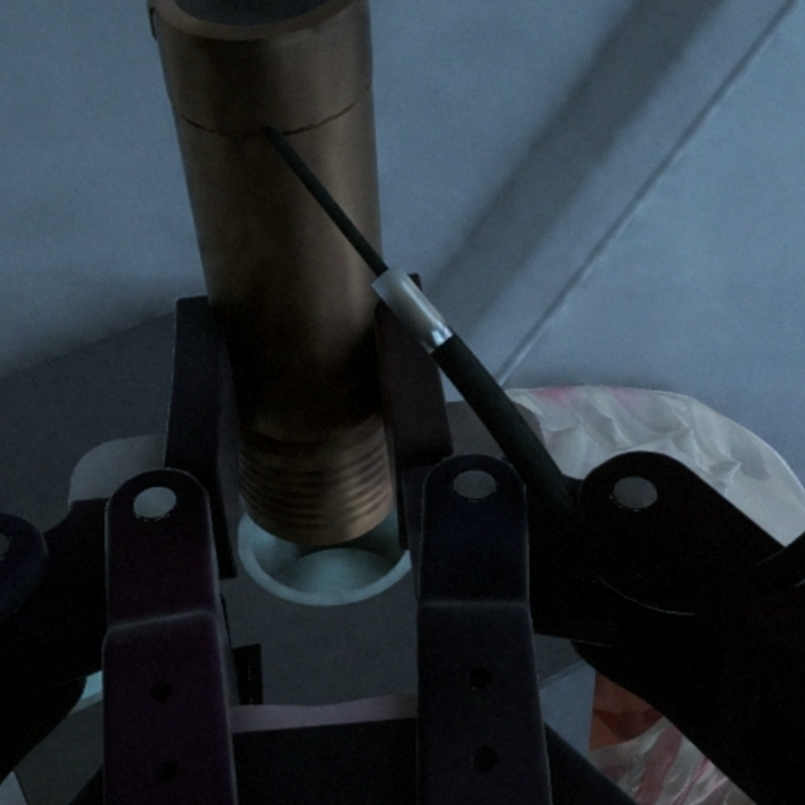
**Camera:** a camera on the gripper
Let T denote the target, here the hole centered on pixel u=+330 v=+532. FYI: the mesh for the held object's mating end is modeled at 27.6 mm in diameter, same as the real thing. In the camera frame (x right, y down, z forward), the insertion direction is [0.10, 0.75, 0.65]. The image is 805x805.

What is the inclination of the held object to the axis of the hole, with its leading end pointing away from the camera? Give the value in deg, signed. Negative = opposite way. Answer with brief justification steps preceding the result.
Leading end at (320, 482)
50 mm back along its center line: (291, 253)
If it were straight, that would be at (290, 234)
The difference has a component of 17.4 px nearer to the camera
At about 4.0 px/mm, that's 17.4 / 4.0 = 4.4 mm
Its rear end leans asin(4.4 / 50) = 5° that way, so its leading end points further from the camera
=> 5
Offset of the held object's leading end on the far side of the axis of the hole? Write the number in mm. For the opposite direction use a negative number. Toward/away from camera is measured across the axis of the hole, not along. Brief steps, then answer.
Leading end at (320, 482), hole at (330, 532)
Gap along the axis ≈ 32.5 mm
Pushed straight in, it lands at (335, 605)
Its miss has a component of 74.0 px nearer to the camera
Scale that way ≈ 3.99 px/mm
Offset = 74.0 / 3.99 = 18.5 mm
=> -18.5
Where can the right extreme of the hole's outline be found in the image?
(409, 522)
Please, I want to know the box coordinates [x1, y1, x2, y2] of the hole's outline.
[250, 475, 410, 594]
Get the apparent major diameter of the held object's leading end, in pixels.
163
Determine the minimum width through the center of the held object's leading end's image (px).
125
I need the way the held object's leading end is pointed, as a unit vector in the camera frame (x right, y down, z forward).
[0.10, 0.69, 0.72]
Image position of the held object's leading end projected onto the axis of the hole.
(315, 408)
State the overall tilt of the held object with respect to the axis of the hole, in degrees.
5
